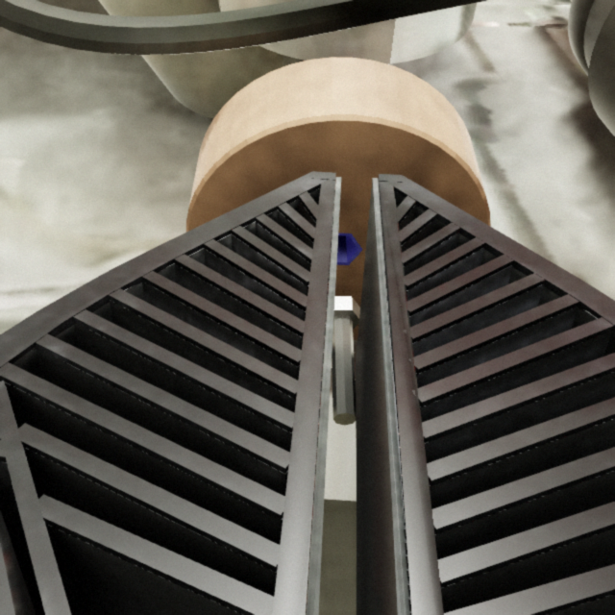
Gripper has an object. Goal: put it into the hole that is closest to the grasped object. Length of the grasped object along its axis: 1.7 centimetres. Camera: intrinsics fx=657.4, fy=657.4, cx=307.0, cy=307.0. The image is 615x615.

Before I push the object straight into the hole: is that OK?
Yes. It's lined up and straight, so slide it straight in.
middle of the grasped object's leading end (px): (340, 307)
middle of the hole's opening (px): (337, 249)
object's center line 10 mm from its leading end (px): (343, 369)
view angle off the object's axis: 50°
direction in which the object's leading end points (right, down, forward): [0.00, -0.77, 0.64]
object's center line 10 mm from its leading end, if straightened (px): (343, 368)
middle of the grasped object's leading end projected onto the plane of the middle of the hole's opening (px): (338, 249)
